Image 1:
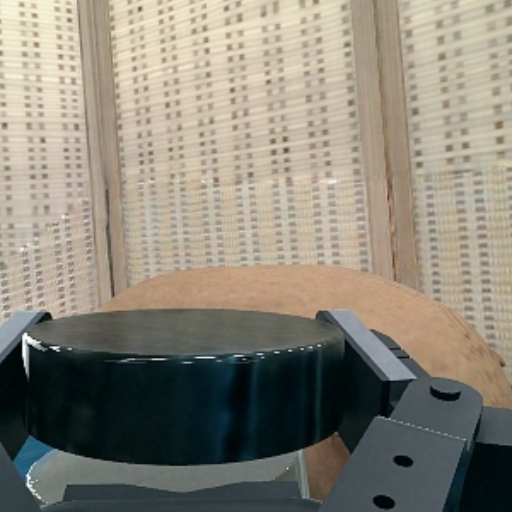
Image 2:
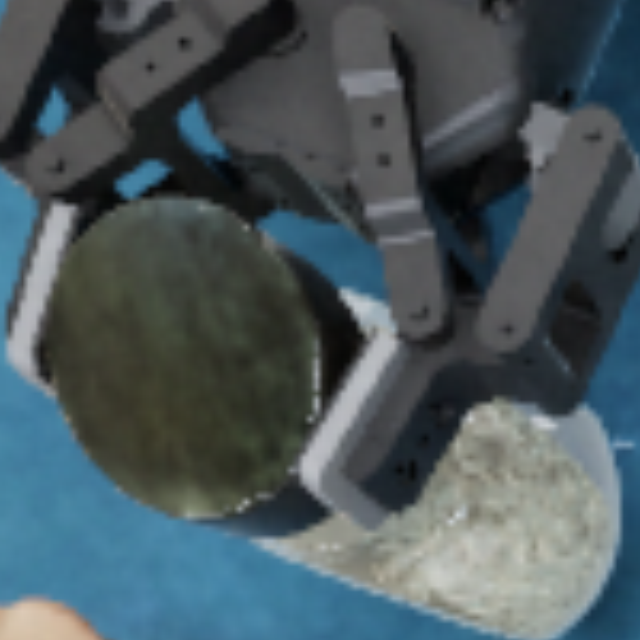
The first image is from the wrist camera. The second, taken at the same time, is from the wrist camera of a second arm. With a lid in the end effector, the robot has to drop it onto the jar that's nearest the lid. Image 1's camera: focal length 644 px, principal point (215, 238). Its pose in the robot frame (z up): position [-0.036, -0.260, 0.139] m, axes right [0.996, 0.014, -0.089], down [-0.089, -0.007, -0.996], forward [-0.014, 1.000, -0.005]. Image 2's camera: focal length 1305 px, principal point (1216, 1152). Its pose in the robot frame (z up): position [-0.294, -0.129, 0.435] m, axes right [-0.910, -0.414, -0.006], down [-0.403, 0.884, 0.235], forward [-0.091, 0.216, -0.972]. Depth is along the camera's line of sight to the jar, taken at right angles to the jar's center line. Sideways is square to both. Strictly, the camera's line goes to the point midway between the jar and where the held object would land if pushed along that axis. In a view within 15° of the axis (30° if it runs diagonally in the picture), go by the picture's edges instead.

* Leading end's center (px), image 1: (184, 409)
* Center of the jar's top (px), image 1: (166, 452)
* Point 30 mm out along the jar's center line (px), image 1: (153, 310)
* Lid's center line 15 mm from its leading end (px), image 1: (184, 337)
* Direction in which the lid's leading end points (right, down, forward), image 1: [0.00, 1.00, 0.01]
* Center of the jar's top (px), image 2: (292, 423)
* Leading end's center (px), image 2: (247, 390)
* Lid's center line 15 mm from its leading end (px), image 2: (191, 364)
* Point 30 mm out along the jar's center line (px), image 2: (196, 380)
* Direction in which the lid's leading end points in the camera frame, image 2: [0.09, -0.19, 0.98]
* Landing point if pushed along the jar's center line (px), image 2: (275, 403)
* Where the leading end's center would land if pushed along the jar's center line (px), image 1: (188, 454)
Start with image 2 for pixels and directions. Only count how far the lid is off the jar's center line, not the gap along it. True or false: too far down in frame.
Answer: False
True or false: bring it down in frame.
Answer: True
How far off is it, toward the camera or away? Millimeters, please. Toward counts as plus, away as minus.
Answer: -4.8 mm
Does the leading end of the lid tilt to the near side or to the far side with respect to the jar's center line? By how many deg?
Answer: Near side, 5°
